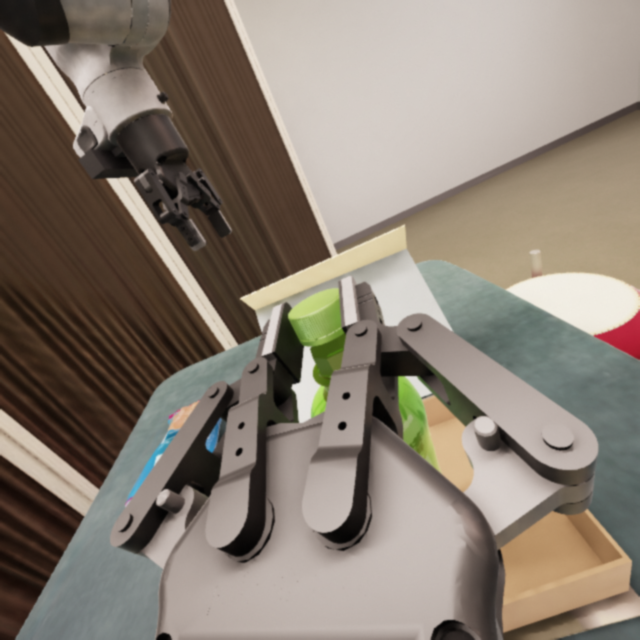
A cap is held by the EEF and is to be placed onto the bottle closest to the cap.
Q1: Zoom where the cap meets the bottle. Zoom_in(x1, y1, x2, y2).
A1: zoom_in(290, 290, 390, 390)
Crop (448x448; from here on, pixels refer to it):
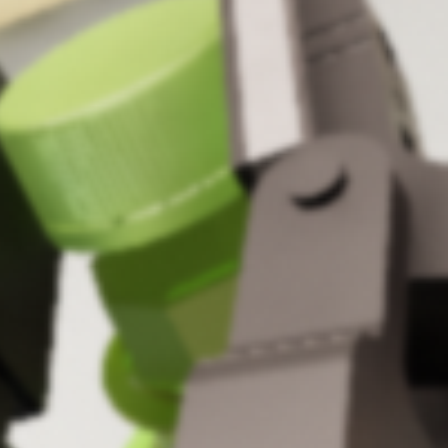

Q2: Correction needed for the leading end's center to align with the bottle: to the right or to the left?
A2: Left

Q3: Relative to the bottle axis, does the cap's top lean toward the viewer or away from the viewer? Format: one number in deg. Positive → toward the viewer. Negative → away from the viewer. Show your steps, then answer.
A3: Leading end at x=169, y=175
10 mm back along its center line: x=131, y=99
If it were straight, that would be at x=134, y=102
The difference has a component of 4.8 px away from the viewer
At about 3.86 px/mm, that's 4.8 / 3.86 = 1.2 mm
Its top leans asin(1.2 / 10) = 7° that way, so its leading end points toward the viewer
Answer: -7

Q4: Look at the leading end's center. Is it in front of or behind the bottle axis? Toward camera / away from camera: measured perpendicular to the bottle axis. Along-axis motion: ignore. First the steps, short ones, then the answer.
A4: Leading end at x=169, y=175, bottle at x=183, y=240
Gap along the axis ≈ 10.9 mm
Pushed straight on, it lands at x=205, y=250
Its miss has a component of 18.4 px toward the viewer
Scale that way ≈ 4.49 px/mm
Offset = 18.4 / 4.49 = 4.1 mm
Answer: In front
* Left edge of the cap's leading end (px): x=49, y=236
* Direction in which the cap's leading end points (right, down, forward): [0.43, 0.84, 0.33]
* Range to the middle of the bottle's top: 16.3 cm
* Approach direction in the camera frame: [0.39, 0.81, 0.44]
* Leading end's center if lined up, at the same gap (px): x=147, y=167
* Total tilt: 7 degrees
